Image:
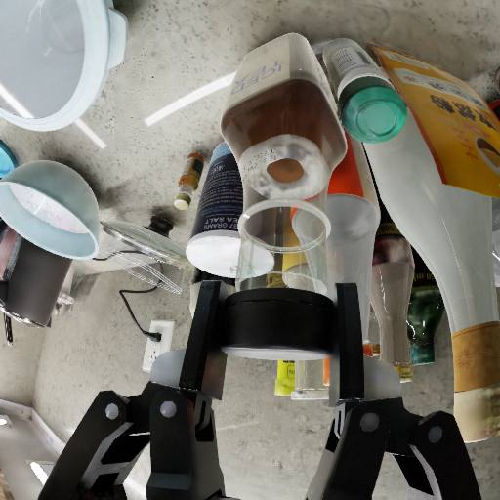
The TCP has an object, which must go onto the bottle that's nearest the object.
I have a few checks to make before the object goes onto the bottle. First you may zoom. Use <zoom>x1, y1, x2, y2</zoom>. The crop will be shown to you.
<zoom>190, 180, 380, 370</zoom>
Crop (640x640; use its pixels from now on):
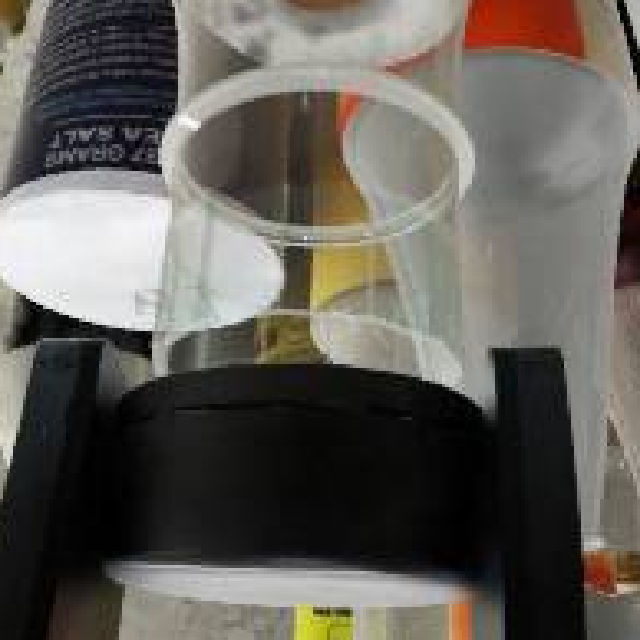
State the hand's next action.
It's lined up and straight, so guide it straight on.
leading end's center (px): (301, 424)
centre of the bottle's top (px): (305, 374)
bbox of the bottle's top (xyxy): [151, 308, 463, 421]
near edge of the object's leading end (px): (304, 357)
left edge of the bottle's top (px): (149, 365)
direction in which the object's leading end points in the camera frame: [0.09, -0.87, 0.49]
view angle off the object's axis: 73 deg
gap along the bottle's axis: 6 mm
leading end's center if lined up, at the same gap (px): (302, 424)
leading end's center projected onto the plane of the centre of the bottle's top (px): (303, 374)
